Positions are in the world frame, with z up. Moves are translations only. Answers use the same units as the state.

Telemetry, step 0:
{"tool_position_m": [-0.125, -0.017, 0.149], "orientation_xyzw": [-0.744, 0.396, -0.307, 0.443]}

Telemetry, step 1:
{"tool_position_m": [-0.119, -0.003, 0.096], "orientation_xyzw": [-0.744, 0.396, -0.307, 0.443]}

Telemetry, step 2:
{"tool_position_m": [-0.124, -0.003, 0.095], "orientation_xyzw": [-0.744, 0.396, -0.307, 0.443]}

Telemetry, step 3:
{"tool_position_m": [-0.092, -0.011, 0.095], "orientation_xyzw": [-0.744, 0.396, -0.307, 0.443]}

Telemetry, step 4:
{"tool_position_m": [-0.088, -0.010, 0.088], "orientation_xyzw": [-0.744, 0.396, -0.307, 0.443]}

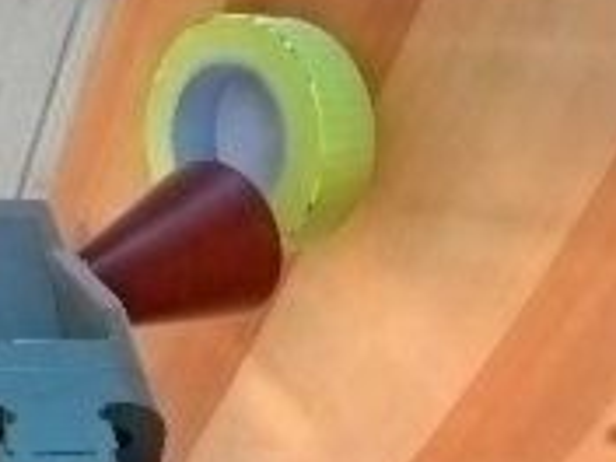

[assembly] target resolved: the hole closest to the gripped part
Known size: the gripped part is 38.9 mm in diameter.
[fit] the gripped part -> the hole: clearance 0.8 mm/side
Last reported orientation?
[-0.744, 0.396, -0.307, 0.443]
